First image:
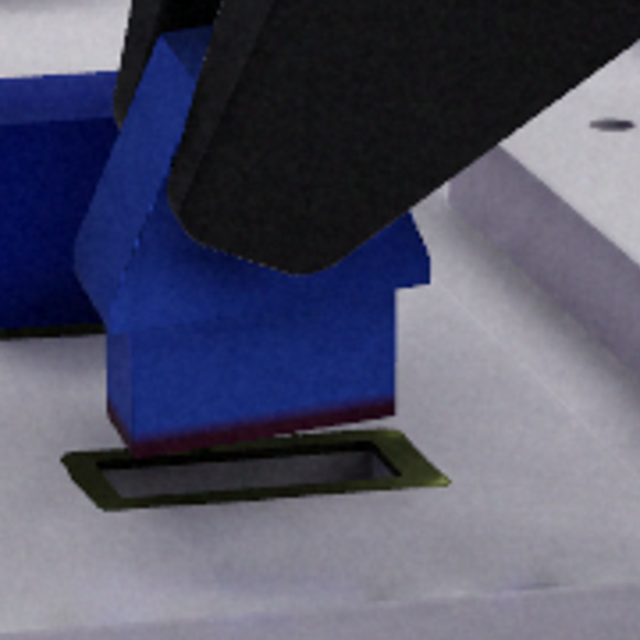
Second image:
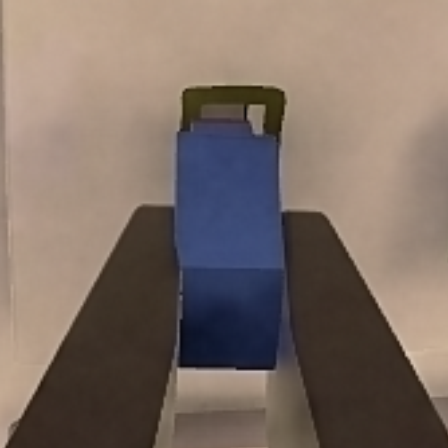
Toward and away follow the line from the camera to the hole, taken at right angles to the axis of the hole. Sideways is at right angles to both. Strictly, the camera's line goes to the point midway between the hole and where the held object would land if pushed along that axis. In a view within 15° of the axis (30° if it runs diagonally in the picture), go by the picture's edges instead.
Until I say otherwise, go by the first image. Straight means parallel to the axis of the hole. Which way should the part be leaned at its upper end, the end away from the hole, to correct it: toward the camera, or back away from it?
Back away from it
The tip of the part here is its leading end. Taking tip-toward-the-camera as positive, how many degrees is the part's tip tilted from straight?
-9 degrees
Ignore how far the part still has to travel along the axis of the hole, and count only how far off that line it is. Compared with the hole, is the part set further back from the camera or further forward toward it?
Further forward
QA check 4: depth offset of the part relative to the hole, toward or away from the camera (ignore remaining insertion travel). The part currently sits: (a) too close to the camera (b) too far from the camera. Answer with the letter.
a
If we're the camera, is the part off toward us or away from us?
toward us
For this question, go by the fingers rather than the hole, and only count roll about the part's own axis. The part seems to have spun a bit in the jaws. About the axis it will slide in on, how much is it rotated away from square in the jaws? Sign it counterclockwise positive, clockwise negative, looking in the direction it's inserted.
2°
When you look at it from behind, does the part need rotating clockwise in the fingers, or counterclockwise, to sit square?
clockwise
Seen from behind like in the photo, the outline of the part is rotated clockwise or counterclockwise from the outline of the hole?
counterclockwise
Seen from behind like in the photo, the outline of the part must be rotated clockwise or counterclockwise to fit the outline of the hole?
clockwise
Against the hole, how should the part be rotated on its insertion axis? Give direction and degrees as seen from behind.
Clockwise 3°
